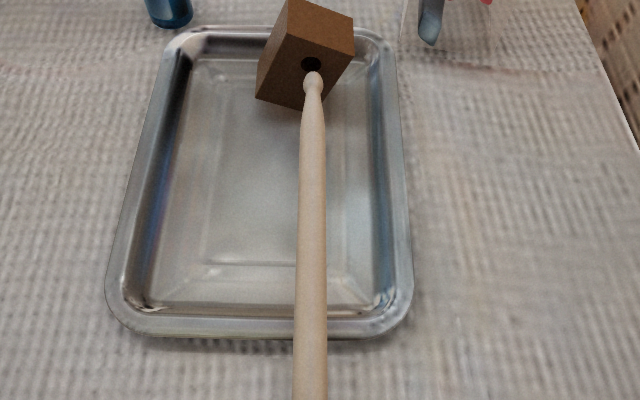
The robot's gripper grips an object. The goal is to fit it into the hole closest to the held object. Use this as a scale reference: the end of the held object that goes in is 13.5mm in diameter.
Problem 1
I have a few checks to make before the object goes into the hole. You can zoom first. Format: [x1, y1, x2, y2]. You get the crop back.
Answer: [270, 30, 370, 130]
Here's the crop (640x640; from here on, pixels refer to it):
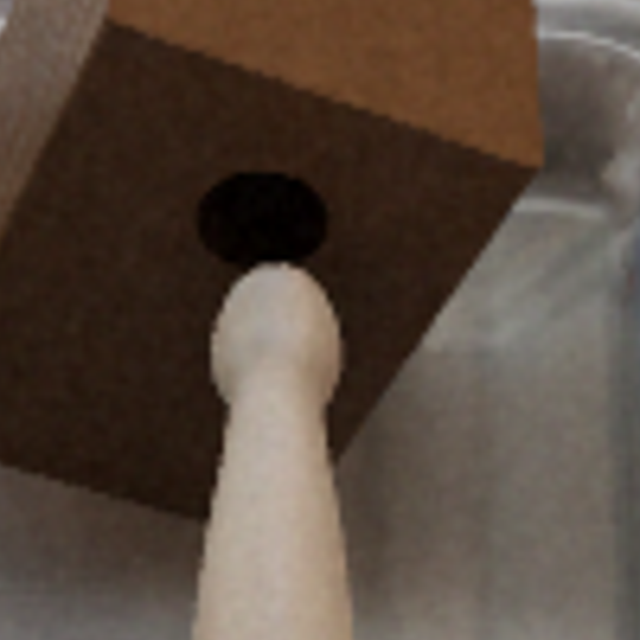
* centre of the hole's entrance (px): (262, 221)
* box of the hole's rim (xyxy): [194, 171, 329, 270]
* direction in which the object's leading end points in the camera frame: [0.00, -0.83, 0.56]
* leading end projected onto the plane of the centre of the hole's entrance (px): (277, 224)
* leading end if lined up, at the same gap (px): (261, 280)
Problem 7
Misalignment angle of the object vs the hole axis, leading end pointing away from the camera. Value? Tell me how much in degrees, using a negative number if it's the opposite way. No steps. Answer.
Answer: 6
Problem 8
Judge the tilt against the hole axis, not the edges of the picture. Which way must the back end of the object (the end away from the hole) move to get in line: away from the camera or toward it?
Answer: Away from the camera
